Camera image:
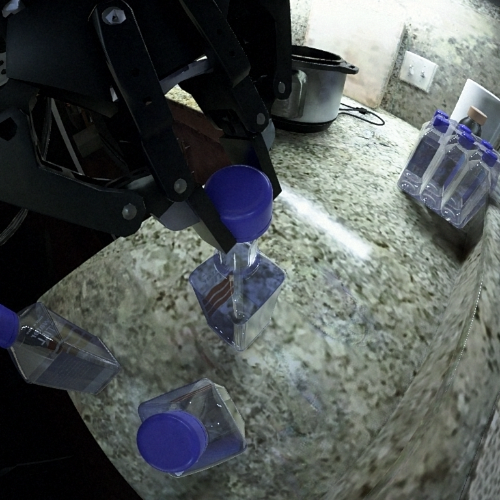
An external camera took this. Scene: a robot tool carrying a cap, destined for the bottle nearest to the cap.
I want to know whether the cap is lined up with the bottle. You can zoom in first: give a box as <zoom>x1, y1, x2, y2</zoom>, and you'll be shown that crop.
<zoom>150, 160, 300, 310</zoom>
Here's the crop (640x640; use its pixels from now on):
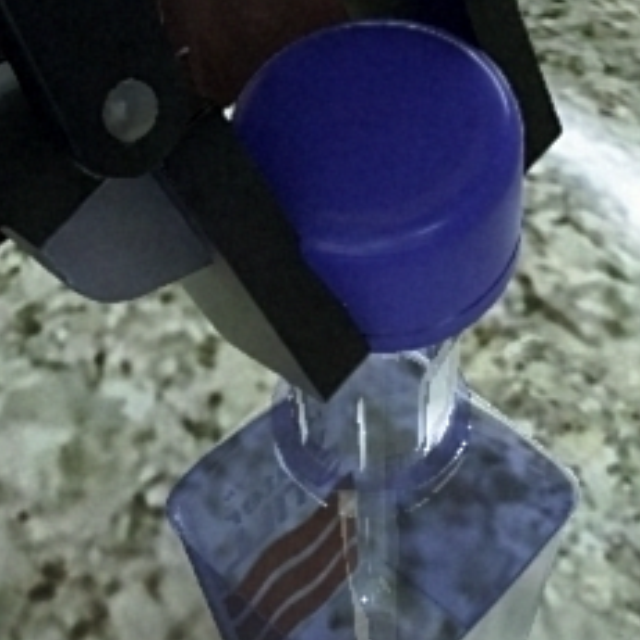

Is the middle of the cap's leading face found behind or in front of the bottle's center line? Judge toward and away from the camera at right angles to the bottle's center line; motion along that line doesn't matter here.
in front

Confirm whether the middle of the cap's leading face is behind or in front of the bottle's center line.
in front

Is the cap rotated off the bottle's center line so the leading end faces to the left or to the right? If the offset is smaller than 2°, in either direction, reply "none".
right

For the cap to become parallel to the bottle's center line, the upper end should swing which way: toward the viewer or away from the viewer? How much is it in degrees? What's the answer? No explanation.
11° away

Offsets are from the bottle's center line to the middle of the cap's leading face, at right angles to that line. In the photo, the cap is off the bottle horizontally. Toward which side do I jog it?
The left side

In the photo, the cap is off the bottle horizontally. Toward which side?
The right side
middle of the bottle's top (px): [369, 325]
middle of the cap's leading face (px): [389, 231]
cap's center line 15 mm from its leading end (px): [376, 160]
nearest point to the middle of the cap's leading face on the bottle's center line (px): [367, 197]
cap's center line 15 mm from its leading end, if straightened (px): [389, 138]
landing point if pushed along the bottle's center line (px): [388, 357]
